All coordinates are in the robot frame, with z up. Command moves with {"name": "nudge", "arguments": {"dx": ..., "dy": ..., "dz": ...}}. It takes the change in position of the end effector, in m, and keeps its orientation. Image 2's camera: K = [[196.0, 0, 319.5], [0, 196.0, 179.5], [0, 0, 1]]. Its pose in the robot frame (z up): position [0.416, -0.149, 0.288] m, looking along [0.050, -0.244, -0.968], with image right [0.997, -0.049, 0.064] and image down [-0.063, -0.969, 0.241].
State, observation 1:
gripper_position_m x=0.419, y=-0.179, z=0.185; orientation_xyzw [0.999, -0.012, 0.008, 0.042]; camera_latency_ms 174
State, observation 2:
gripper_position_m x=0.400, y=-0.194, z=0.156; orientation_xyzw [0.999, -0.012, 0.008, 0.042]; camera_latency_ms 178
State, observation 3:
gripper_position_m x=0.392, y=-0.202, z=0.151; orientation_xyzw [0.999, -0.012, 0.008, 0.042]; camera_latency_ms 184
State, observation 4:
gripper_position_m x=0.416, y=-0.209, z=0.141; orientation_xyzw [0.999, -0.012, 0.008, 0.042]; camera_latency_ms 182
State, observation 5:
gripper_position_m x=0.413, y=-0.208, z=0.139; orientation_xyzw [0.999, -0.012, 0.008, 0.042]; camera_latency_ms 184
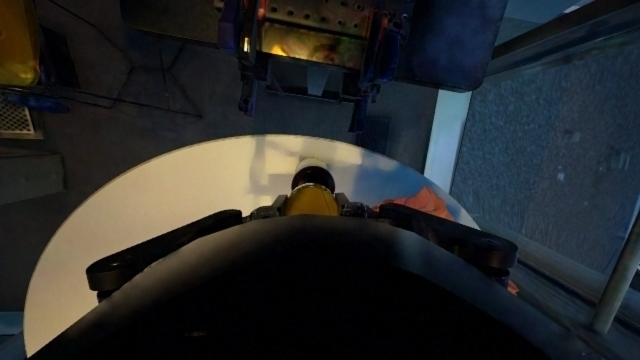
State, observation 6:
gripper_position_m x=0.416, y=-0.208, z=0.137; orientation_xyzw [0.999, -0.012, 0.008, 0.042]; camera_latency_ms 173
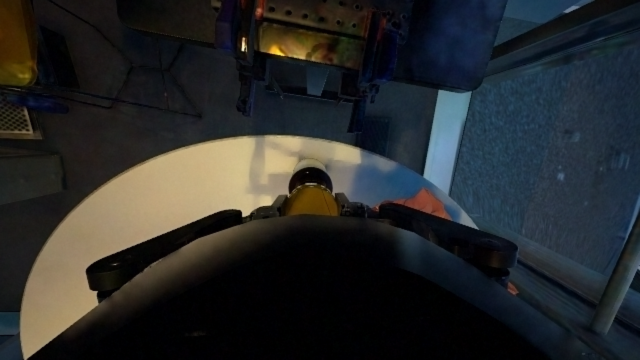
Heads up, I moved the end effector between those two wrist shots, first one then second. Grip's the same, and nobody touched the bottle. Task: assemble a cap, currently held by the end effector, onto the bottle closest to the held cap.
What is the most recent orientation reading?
[0.999, -0.012, 0.008, 0.042]
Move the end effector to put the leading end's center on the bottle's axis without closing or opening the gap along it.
{"name": "nudge", "arguments": {"dx": 0.001, "dy": -0.003, "dz": 0.000}}
